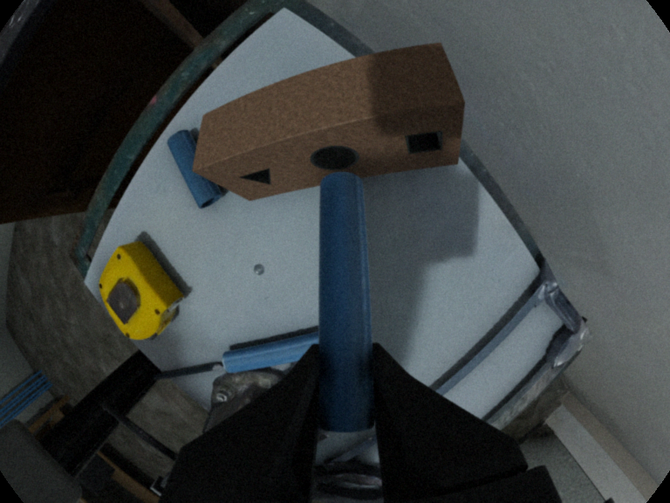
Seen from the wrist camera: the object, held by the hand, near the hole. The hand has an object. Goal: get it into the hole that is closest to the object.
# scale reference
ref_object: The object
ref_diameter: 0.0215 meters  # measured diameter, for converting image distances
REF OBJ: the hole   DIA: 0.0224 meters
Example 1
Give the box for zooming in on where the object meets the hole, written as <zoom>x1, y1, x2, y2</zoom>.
<zoom>200, 80, 470, 350</zoom>
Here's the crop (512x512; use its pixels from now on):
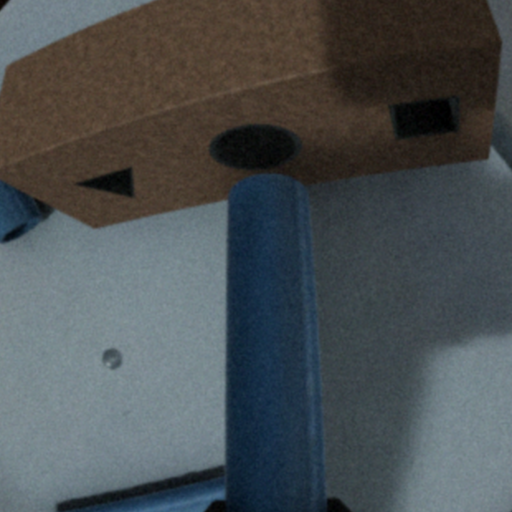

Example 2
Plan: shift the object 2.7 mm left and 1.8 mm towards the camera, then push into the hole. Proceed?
Not yet. Tilt the object's back end 12 deg away from the camera, pivoting on its leading end. Then make that move, and guide it straight in.
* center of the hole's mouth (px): (255, 148)
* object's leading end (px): (268, 197)
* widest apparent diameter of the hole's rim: 82 px
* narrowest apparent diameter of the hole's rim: 40 px
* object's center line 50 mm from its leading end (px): (273, 380)
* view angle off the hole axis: 60 deg
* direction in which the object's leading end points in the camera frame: [-0.01, -0.92, 0.38]
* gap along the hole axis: 14.3 mm
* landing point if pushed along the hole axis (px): (265, 151)
